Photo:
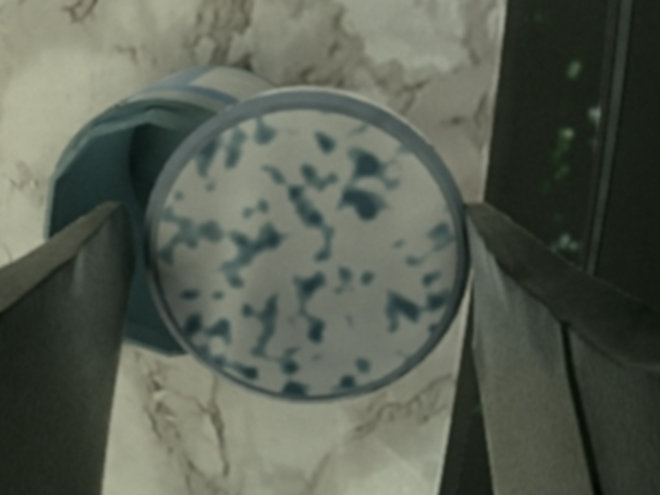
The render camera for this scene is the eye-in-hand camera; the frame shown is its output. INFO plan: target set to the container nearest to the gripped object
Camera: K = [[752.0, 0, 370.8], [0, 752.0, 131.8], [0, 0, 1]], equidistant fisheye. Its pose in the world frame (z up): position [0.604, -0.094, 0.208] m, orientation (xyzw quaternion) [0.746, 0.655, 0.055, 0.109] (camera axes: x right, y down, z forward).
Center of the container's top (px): (157,244)
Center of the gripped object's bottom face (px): (308,244)
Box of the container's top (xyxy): [43, 115, 285, 357]
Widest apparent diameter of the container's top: 254 px
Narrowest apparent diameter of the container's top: 218 px
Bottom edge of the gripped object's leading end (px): (312,385)
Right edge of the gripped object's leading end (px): (465,243)
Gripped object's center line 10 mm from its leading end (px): (305,259)
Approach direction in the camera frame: [0.06, -0.23, 0.97]
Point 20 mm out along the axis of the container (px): (125,281)
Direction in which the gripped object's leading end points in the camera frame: [-0.03, -0.14, 0.99]
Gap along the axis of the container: 6.1 mm
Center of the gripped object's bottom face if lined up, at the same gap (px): (148,254)
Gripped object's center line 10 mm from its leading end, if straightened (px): (300,263)
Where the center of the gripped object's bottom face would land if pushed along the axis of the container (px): (312,233)
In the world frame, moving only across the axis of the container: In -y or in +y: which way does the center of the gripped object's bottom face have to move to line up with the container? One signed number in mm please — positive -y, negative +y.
35.3
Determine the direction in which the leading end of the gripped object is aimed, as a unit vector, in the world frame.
[0.08, -0.11, -0.99]
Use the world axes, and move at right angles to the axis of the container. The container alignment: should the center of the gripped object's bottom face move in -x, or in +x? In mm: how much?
0.9 mm -x
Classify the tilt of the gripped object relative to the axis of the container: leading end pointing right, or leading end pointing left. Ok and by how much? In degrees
5° left
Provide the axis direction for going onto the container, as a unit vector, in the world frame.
[0.00, 0.00, -1.00]
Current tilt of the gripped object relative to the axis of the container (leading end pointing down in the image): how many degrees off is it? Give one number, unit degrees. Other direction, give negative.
5
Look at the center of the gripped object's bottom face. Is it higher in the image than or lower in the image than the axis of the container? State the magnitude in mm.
4.0 mm higher
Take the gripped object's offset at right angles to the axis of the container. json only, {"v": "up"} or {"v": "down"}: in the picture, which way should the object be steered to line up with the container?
{"v": "down"}
